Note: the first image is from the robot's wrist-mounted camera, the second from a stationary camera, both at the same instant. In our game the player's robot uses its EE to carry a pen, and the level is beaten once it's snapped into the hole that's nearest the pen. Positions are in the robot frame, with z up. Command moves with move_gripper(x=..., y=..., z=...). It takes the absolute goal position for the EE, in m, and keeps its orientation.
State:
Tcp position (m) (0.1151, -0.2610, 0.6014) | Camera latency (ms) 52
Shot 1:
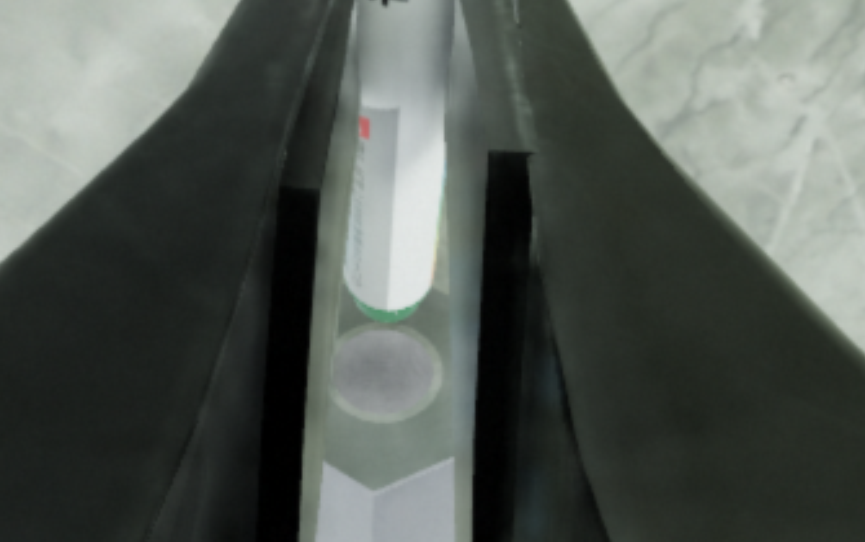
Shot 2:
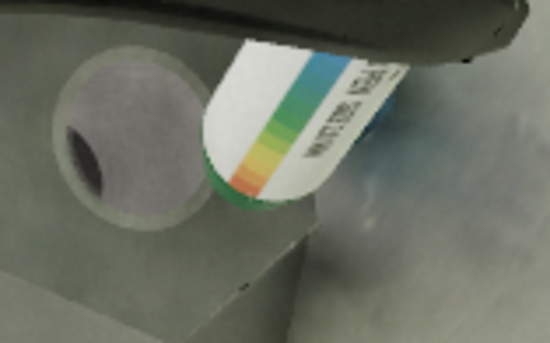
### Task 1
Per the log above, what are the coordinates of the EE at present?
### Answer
(0.1151, -0.2610, 0.6014)
